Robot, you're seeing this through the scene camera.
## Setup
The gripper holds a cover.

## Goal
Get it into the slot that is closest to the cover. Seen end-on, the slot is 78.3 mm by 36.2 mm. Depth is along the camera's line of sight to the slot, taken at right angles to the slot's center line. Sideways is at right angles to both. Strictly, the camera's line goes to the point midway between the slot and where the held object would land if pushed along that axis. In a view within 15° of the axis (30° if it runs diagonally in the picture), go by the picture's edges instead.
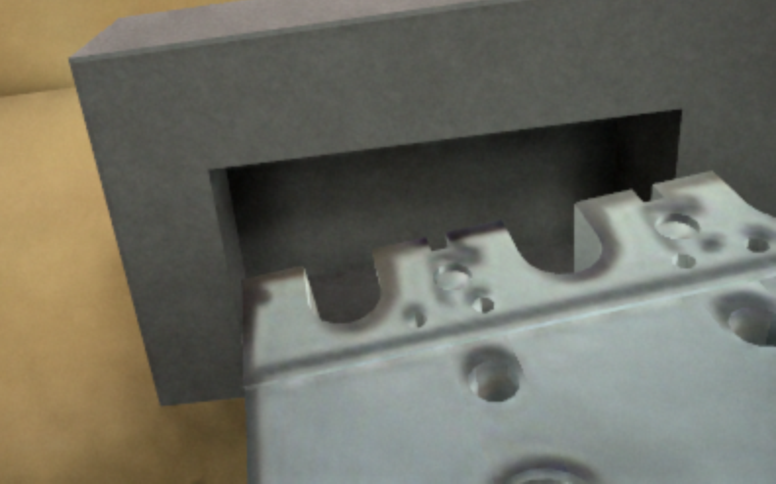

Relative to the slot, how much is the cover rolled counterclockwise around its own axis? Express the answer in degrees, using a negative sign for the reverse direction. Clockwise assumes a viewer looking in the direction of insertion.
7
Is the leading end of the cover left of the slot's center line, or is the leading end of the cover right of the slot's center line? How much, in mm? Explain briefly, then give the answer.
Leading end at [541, 302], slot at [444, 235]
Gap along the axis ≈ 27.5 mm
Pushed straight in, it lands at [483, 212]
Its miss has a component of 44.8 px right
Scale that way ≈ 5.84 px/mm
Offset = 44.8 / 5.84 = 7.7 mm
=> Right, 7.7 mm
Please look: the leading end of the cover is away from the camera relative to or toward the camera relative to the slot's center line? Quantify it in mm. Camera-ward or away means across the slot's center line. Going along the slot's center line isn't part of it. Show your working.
Leading end at [541, 302], slot at [444, 235]
Gap along the axis ≈ 27.5 mm
Pushed straight in, it lands at [483, 212]
Its miss has a component of 3.3 px toward the camera
Scale that way ≈ 4.98 px/mm
Offset = 3.3 / 4.98 = 0.7 mm
=> Toward, 0.7 mm
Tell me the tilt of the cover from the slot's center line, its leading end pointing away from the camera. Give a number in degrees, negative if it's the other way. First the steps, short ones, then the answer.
Leading end at [541, 302]
20 mm back along its center line: [611, 434]
If it were straight, that would be at [609, 409]
The difference has a component of 27.4 px away from the camera
At about 6.89 px/mm, that's 27.4 / 6.89 = 4.0 mm
Its back end leans asin(4.0 / 20) = 12° that way, so its leading end points toward the camera
=> -12
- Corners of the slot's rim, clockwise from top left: [208, 169], [682, 108], [663, 296], [241, 343]
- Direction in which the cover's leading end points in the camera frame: [-0.05, -0.56, 0.83]
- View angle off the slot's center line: 31°
